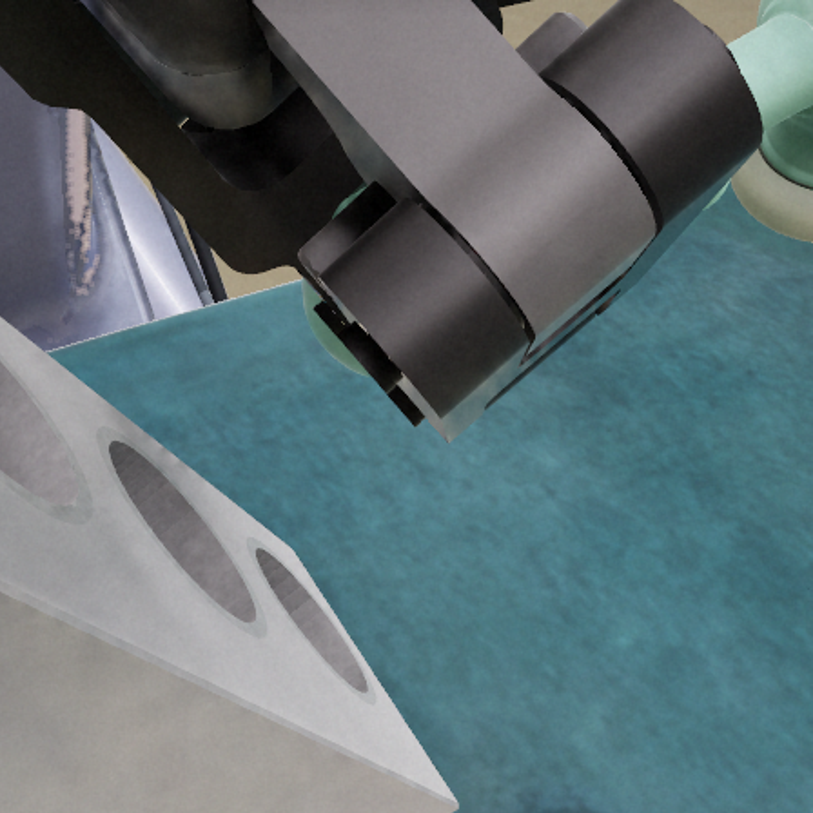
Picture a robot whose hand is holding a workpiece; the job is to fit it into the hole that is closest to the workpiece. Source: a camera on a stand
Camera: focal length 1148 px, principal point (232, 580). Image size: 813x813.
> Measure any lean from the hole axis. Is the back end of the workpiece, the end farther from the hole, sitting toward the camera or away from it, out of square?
Away from it
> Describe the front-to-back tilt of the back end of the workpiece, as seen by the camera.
Leaning away from the camera
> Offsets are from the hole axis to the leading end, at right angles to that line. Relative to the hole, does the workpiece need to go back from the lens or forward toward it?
Forward toward the lens, 7.5 mm.
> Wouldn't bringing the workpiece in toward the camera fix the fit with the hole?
Yes
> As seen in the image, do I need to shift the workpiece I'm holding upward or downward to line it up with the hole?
downward
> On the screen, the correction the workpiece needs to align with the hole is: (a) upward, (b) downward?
(b) downward
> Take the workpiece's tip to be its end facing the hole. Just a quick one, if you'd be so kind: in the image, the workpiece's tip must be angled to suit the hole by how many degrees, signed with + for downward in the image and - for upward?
+10°
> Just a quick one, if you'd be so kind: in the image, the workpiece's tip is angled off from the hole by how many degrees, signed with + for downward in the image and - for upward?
-10°
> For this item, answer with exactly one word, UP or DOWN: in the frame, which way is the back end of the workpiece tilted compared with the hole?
DOWN
